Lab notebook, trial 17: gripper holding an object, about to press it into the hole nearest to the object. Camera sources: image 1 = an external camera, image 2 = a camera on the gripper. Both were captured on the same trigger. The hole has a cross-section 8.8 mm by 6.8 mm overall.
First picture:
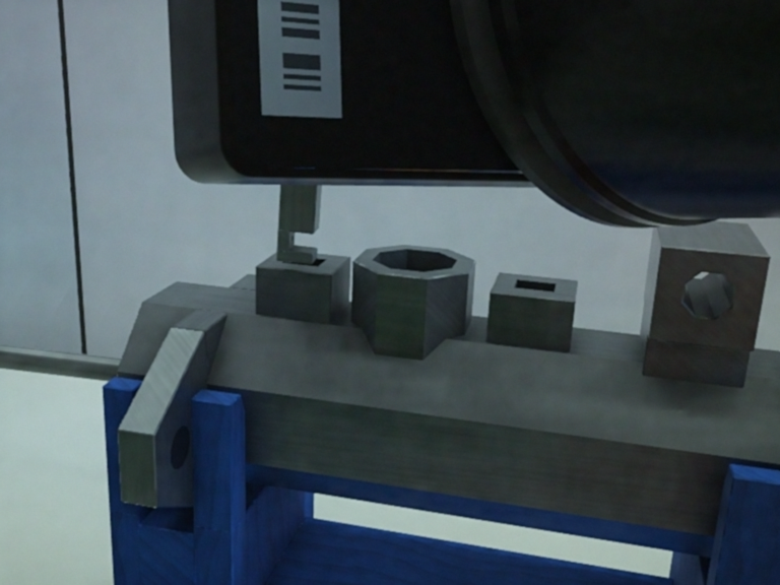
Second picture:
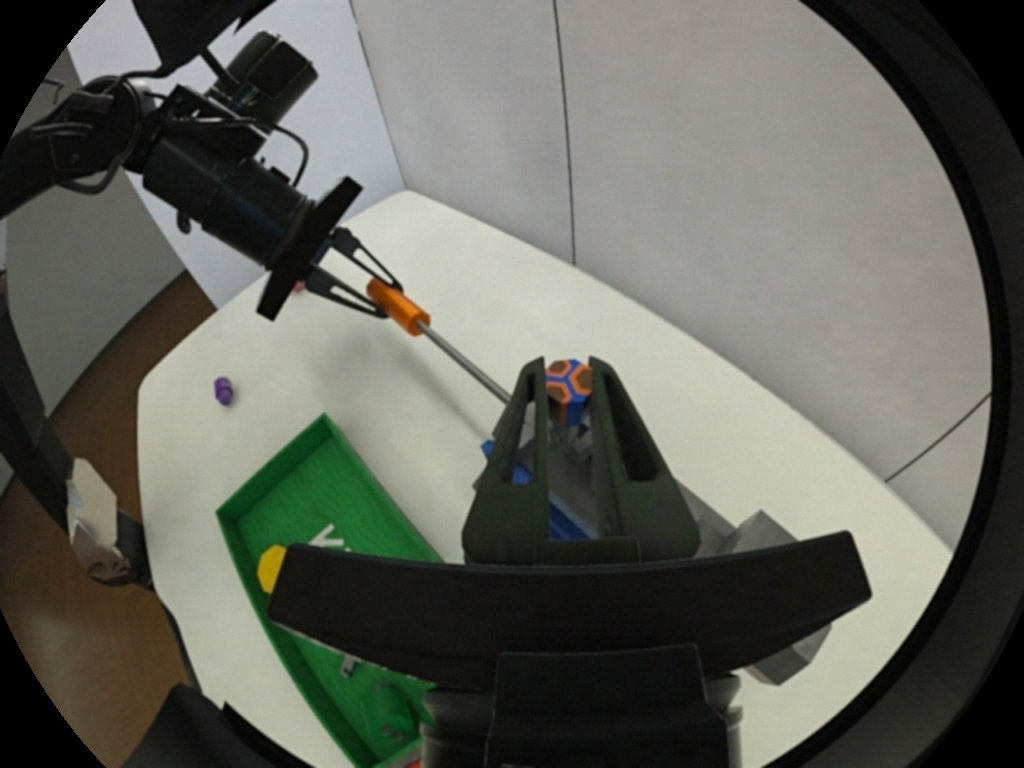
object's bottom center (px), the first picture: [296, 259]
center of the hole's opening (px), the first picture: [304, 261]
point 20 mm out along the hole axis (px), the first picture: [305, 175]
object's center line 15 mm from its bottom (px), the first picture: [300, 192]
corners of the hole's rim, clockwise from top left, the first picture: [281, 262], [291, 255], [326, 259], [318, 266]
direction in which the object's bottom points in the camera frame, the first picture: [-0.09, 0.95, 0.29]
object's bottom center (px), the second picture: [564, 440]
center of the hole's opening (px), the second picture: [577, 427]
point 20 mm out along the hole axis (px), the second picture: [578, 401]
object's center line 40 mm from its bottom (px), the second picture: [568, 383]
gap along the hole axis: 2.7 mm
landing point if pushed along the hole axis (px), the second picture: [564, 443]
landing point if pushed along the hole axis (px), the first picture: [296, 271]
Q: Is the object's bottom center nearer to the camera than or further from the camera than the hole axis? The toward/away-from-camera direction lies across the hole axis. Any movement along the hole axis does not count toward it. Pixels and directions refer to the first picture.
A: nearer
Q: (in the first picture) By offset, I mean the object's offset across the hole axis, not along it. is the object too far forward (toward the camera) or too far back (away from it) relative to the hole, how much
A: too far forward, 8.7 mm
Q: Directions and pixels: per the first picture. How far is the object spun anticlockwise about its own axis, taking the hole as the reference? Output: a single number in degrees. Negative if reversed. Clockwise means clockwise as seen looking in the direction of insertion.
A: 6
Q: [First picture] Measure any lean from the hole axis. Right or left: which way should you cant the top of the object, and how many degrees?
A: Left, 3 degrees
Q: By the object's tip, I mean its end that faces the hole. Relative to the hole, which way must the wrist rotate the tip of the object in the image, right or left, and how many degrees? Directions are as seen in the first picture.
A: Right, 3 degrees
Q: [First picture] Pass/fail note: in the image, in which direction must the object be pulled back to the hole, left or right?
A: Right
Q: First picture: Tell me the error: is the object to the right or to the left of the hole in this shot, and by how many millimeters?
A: To the left, 1.7 millimeters
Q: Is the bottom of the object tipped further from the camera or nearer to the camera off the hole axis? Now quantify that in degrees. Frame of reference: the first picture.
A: 0°
